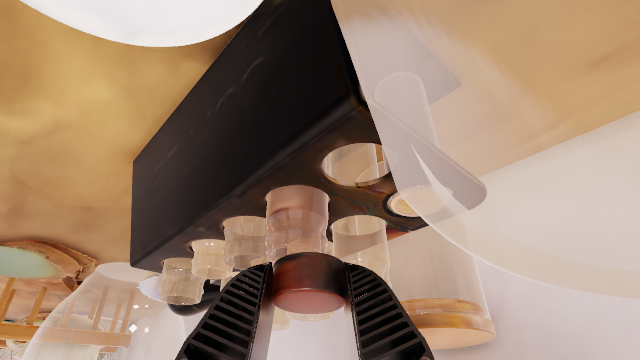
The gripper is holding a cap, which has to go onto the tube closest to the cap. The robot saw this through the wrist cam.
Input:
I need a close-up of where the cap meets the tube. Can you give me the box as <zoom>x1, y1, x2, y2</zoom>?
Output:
<zoom>220, 200, 380, 360</zoom>
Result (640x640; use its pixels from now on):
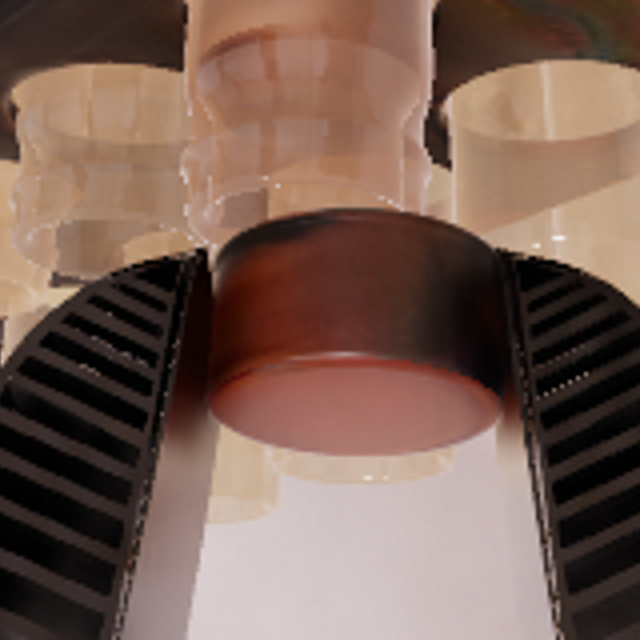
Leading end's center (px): [360, 271]
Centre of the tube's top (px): [305, 226]
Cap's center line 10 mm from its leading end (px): [357, 364]
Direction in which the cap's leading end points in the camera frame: [0.01, -0.79, 0.61]
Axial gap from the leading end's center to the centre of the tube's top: 5.7 mm
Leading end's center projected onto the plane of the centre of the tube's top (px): [360, 220]

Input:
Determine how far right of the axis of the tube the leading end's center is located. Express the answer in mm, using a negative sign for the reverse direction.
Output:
5.9

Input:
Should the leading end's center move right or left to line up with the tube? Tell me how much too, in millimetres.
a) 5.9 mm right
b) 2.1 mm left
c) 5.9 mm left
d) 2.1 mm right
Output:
c

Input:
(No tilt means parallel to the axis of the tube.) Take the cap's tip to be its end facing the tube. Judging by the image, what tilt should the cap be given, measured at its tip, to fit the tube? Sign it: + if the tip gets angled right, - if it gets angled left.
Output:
-2°

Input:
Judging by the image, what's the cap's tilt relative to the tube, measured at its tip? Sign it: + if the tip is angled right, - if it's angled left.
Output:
2°

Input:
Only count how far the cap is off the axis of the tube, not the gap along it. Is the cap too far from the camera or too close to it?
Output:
Too close to the camera, by 1.9 mm.

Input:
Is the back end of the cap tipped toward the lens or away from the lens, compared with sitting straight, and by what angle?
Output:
Toward the lens, 5°

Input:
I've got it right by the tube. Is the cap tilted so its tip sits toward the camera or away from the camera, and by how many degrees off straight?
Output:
Tip away from the camera, 5°
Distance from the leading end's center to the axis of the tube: 6.2 mm
